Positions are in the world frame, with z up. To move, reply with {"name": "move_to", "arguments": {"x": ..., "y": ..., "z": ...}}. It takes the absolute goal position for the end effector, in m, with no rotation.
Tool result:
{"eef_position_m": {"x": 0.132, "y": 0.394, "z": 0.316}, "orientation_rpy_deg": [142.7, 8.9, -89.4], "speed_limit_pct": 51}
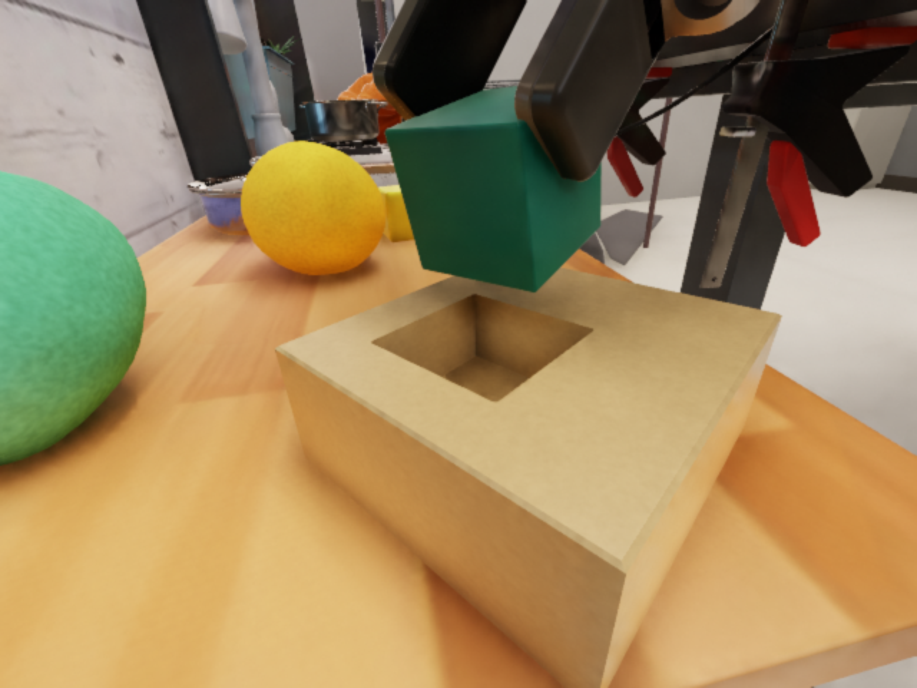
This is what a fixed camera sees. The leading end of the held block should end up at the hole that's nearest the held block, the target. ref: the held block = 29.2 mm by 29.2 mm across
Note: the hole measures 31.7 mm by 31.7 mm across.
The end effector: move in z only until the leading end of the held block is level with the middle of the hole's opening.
{"name": "move_to", "arguments": {"x": 0.132, "y": 0.394, "z": 0.304}}

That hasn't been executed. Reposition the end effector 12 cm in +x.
{"name": "move_to", "arguments": {"x": 0.252, "y": 0.394, "z": 0.316}}
